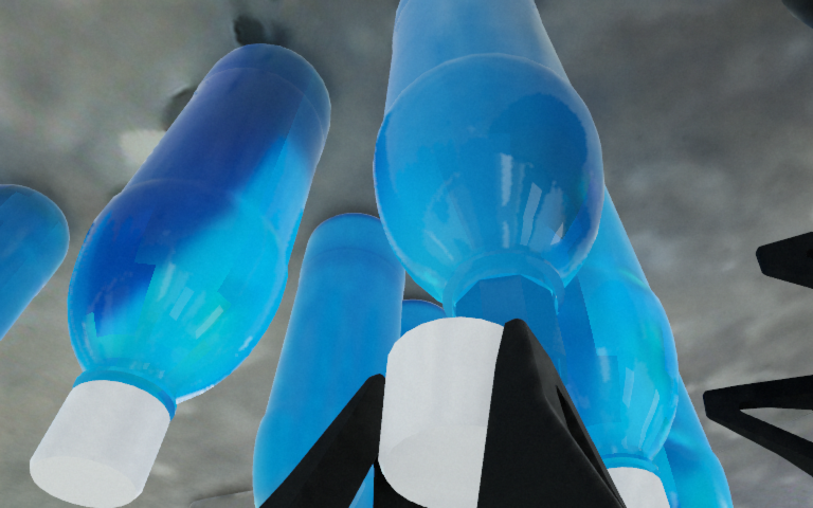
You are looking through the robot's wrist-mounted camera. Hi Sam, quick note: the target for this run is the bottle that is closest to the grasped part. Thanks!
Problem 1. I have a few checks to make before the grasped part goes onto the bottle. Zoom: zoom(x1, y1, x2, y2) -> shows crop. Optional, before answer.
zoom(180, 68, 620, 508)
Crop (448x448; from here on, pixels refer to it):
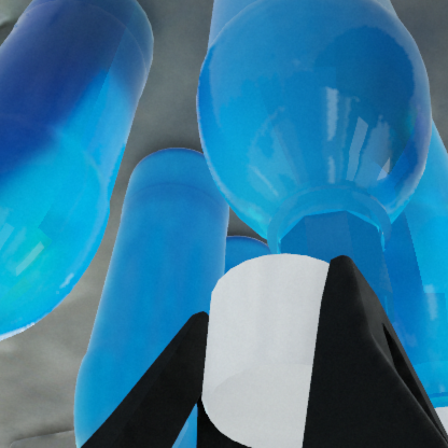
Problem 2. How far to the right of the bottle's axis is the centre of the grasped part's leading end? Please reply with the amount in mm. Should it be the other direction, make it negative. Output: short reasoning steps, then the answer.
Leading end at [283, 306], bottle at [339, 314]
Gap along the axis ≈ 4.4 mm
Pushed straight on, it lands at [282, 290]
Its miss has a component of 54.2 px left
Scale that way ≈ 4.6 px/mm
Offset = 54.2 / 4.6 = 11.8 mm
Answer: -11.8
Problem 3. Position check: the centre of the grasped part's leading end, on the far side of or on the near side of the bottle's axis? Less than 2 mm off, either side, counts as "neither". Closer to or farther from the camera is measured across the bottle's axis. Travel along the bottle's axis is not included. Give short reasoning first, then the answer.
Leading end at [283, 306], bottle at [339, 314]
Gap along the axis ≈ 4.4 mm
Pushed straight on, it lands at [282, 290]
Its miss has a component of 27.8 px to the near side
Scale that way ≈ 2.94 px/mm
Offset = 27.8 / 2.94 = 9.5 mm
Answer: Near side
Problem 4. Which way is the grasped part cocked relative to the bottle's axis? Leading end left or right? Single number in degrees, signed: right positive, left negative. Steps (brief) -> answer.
Leading end at [283, 306]
20 mm back along its center line: [286, 391]
If it were straight, that would be at [288, 393]
The difference has a component of 1.1 px left
At about 5.49 px/mm, that's 1.1 / 5.49 = 0.2 mm
Its back end leans asin(0.2 / 20) = 1° that way, so its leading end points right
Answer: 1
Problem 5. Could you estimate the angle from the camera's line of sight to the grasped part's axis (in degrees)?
49
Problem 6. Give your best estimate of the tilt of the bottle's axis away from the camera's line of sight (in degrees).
52
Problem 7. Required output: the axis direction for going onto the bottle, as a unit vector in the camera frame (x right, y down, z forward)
[0.03, -0.64, 0.77]
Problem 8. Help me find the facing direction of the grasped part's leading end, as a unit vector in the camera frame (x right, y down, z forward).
[0.04, -0.62, 0.79]
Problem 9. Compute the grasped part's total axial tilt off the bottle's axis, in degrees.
2
